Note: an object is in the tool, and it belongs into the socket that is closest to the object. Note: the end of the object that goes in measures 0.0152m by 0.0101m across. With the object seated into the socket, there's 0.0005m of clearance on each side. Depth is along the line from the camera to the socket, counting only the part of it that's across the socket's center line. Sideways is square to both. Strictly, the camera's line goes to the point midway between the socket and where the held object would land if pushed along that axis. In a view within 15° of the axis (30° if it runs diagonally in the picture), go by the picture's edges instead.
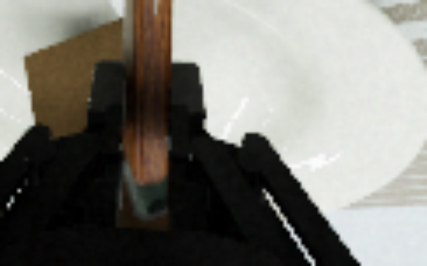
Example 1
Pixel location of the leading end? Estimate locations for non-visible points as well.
(145, 166)
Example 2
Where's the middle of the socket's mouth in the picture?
(149, 182)
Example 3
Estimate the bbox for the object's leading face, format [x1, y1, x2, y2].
[127, 145, 164, 189]
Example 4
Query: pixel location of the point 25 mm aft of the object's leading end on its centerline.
(146, 99)
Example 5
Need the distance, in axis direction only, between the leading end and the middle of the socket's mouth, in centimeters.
0.41
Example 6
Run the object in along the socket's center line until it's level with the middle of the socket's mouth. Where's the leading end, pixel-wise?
(148, 172)
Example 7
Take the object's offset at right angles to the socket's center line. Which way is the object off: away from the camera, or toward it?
away
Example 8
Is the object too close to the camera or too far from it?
Too far
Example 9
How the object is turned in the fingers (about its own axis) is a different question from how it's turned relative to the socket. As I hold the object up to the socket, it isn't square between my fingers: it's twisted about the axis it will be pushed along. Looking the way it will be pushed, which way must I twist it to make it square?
Clockwise
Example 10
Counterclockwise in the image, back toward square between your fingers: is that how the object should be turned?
No
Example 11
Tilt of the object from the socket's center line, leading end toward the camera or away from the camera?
Toward
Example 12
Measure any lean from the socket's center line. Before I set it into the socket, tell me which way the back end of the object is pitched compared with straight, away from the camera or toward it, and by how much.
Away from the camera by 8.7°
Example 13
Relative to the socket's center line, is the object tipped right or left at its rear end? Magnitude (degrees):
18.4° right
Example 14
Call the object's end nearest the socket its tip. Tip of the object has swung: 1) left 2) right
1
